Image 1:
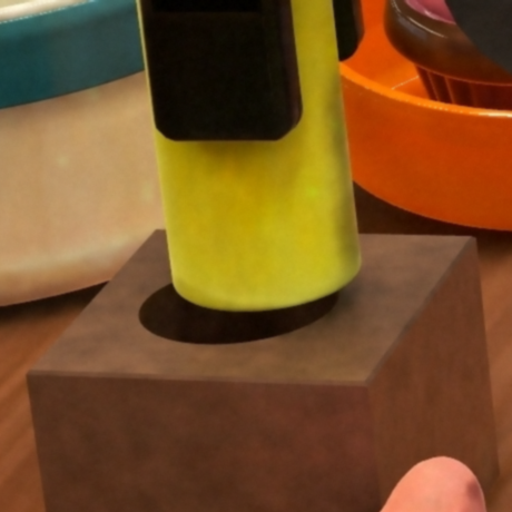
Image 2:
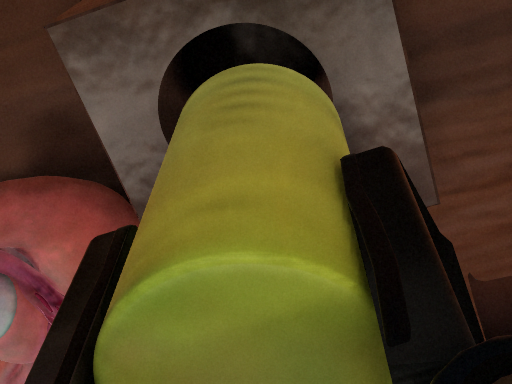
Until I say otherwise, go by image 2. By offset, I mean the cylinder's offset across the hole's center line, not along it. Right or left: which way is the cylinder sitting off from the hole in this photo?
right
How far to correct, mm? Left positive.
3 mm
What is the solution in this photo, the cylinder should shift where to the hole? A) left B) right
A
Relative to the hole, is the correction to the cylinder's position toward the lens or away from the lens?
Toward the lens
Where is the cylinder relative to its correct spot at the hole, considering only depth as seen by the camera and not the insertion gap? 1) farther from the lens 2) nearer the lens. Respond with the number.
1
